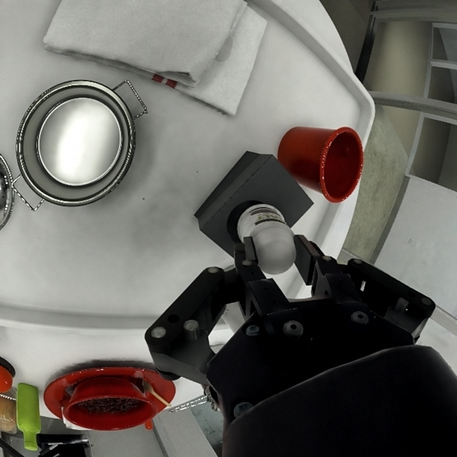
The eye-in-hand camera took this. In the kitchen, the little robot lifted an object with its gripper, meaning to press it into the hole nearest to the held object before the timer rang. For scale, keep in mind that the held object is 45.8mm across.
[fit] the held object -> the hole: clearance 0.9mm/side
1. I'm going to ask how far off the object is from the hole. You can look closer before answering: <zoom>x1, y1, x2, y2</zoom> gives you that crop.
<zoom>200, 150, 340, 290</zoom>
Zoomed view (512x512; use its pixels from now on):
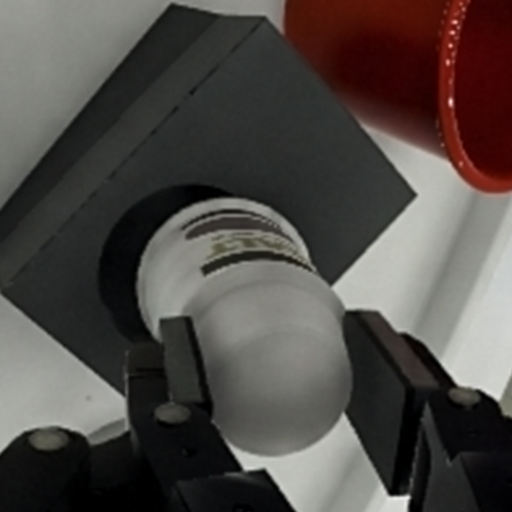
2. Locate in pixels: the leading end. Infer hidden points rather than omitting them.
(224,283)
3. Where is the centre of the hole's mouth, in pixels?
(187,272)
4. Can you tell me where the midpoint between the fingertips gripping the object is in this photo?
(262,357)
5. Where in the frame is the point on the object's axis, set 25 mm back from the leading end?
(241,316)
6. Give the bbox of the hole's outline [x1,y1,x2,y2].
[97, 184, 272, 356]
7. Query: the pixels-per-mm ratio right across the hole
3.7
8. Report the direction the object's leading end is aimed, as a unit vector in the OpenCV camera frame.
[-0.02, -0.31, 0.95]
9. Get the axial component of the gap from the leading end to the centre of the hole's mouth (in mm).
5.7
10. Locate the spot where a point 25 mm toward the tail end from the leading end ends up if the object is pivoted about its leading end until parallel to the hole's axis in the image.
(257,316)
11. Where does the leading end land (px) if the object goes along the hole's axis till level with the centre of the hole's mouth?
(218,277)
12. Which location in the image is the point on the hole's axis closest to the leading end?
(192,279)
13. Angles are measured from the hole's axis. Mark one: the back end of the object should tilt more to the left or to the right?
right
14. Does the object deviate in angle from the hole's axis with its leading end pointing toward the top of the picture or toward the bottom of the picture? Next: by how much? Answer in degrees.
1 degree down
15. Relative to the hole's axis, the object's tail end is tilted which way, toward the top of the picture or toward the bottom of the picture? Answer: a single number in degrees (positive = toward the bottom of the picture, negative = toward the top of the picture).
-1
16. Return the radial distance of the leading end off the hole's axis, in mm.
8.8
